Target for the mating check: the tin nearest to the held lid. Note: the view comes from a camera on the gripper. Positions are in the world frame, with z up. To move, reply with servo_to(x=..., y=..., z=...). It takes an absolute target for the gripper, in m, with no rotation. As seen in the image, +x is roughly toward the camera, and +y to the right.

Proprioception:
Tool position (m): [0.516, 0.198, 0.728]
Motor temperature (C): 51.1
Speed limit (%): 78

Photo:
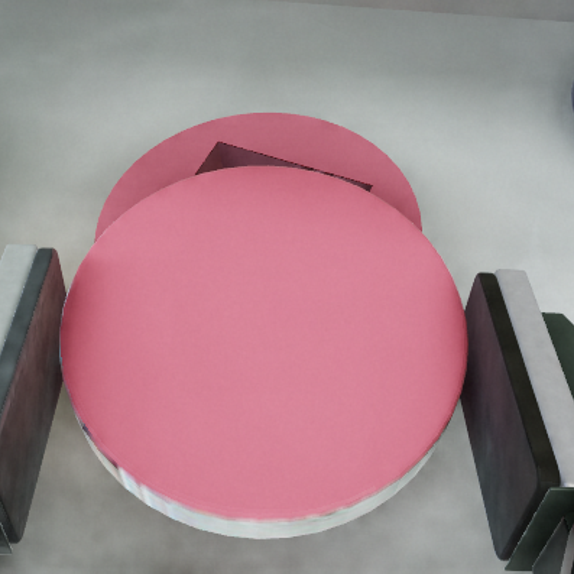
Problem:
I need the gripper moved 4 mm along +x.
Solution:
servo_to(x=0.520, y=0.198, z=0.728)
